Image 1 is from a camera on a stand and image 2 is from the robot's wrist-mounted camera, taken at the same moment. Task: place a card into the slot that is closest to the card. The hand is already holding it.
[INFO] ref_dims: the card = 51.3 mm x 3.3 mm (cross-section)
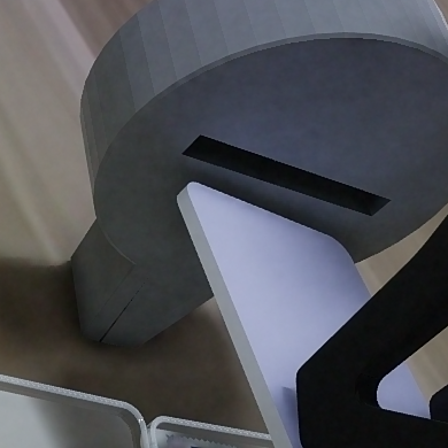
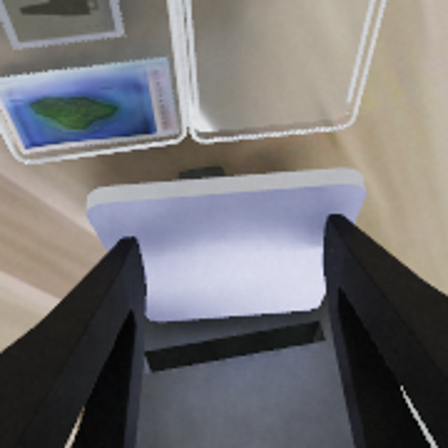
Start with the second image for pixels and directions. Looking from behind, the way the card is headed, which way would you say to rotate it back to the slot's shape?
Counterclockwise.
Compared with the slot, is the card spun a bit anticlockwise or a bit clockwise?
clockwise
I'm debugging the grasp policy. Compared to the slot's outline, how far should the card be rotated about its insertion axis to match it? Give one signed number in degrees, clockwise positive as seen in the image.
-6°
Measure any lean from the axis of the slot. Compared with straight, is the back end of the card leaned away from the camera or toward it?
Toward the camera
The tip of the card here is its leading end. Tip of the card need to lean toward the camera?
Yes
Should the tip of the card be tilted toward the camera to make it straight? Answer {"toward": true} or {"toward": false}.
{"toward": true}
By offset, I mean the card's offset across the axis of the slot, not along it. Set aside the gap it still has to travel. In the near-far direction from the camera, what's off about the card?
It's too far from the camera.
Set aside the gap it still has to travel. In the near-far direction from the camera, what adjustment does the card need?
Move it nearer the camera.
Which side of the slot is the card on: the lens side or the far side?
the far side
